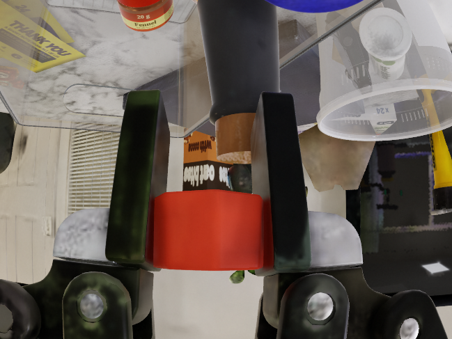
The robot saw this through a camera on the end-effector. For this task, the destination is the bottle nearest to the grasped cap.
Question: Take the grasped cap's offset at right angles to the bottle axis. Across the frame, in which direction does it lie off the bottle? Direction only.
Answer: left
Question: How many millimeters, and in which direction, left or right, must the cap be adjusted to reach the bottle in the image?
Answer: 10 mm, right
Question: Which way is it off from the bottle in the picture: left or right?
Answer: Left
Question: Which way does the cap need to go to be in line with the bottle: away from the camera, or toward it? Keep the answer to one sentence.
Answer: It needs to go away from the camera.
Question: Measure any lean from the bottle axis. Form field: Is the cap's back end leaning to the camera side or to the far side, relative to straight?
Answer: The back end leans 7° to the camera side.
